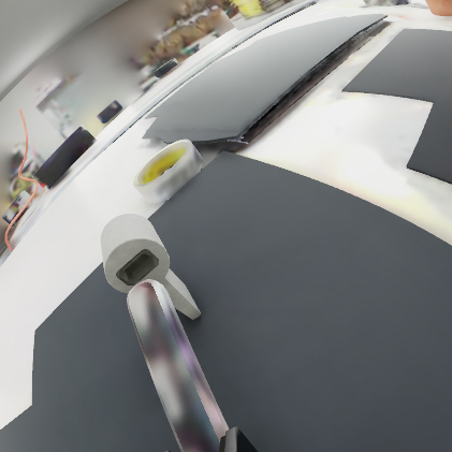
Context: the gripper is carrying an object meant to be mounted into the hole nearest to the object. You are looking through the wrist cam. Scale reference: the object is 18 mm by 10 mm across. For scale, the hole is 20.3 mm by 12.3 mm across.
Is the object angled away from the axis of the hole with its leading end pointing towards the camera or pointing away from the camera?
Towards

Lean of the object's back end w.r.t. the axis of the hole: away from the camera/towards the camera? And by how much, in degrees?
18.5 deg away
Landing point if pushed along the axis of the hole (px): (133, 258)
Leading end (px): (142, 285)
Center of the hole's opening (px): (137, 268)

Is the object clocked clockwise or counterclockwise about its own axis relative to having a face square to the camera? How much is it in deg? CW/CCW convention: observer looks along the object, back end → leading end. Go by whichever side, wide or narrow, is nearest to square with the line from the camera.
25.5 deg counterclockwise
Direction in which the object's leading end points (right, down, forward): [-0.35, -0.72, 0.59]

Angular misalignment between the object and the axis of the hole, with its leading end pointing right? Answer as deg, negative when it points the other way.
-1.1

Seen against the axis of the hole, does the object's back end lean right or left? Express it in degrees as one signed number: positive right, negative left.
1.1

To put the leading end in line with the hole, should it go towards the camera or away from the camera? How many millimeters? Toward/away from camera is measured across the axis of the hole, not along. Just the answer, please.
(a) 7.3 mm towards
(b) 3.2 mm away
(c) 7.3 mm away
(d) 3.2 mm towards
c
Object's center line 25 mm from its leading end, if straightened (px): (155, 324)
